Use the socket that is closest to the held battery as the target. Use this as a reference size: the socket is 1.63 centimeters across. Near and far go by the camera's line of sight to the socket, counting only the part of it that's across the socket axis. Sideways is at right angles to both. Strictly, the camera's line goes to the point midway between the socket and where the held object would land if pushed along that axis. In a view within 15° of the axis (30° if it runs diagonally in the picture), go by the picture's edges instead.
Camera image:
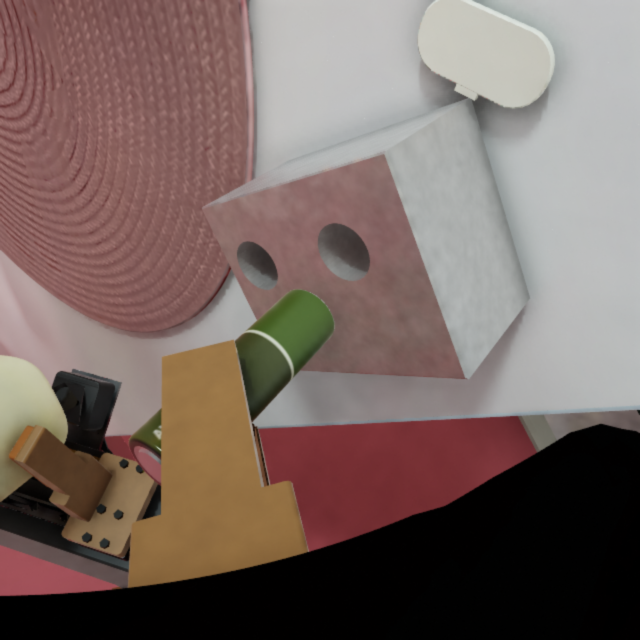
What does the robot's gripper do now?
Tilt the held battery's rear end 4° toward the top of the picture, pivoting on its leading end. Move the held battery 6.4 mm toward the top of the picture and 2.1 mm further from the camera. Then slide it straight in.
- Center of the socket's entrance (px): [343, 252]
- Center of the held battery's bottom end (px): [313, 310]
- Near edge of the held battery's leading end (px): [328, 299]
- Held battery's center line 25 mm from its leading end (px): [244, 378]
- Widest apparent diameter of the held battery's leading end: 57 px
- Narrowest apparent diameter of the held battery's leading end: 35 px
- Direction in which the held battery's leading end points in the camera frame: [0.55, -0.57, 0.61]
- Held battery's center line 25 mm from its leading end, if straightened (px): [239, 372]
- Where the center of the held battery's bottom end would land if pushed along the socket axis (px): [363, 268]
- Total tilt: 4°
